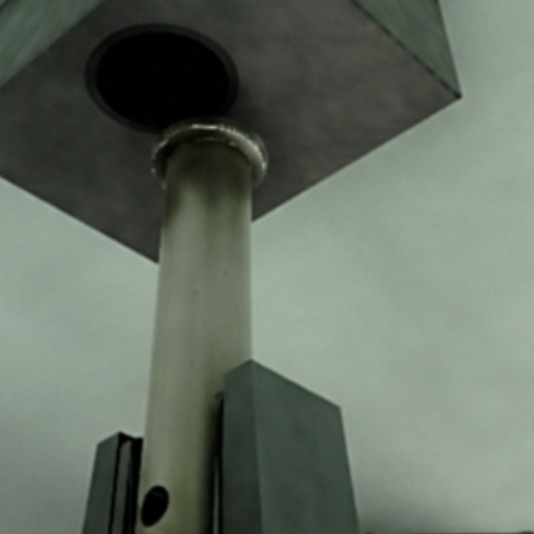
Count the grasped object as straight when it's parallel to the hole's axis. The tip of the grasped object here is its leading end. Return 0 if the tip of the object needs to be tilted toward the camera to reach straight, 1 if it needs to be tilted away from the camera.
0

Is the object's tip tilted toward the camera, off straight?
No.

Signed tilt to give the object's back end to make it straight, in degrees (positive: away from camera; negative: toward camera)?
+3°

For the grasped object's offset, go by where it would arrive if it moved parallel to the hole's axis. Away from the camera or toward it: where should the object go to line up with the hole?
Toward it

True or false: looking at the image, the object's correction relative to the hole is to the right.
False

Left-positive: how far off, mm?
-8.6 mm
